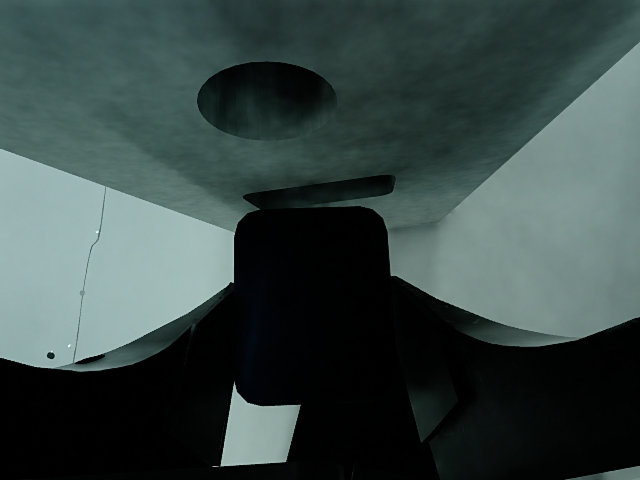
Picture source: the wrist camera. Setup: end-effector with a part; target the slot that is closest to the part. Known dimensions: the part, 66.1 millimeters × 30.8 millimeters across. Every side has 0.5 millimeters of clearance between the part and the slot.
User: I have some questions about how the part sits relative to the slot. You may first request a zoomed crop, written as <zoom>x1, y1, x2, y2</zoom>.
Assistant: <zoom>150, 160, 470, 480</zoom>
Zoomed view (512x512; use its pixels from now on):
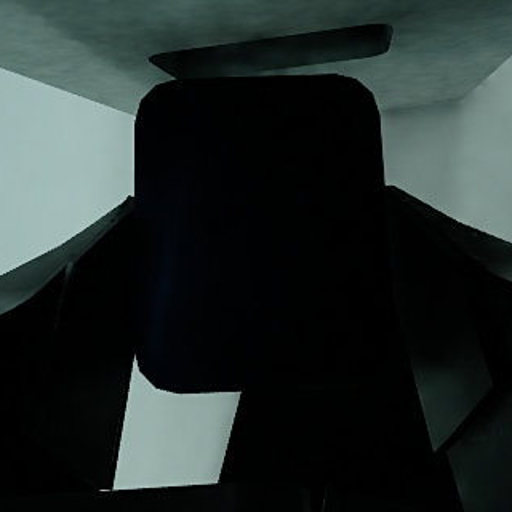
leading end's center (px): (257, 84)
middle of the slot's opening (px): (272, 55)
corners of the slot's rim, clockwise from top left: (140, 55), (395, 20), (387, 55), (180, 81)
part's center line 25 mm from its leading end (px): (259, 170)
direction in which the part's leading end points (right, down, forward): [-0.04, -0.99, 0.16]
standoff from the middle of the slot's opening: 7.6 mm
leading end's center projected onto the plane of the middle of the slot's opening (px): (254, 59)
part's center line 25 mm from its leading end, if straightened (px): (264, 170)
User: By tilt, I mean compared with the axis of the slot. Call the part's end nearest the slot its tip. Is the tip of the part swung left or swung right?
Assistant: It's swung right.
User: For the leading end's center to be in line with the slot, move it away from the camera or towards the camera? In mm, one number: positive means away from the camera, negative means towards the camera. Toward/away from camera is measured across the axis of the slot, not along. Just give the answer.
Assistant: -2.2
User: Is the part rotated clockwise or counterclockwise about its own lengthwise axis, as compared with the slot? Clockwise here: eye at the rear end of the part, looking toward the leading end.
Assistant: clockwise
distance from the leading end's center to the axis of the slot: 5.8 mm
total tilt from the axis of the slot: 3°
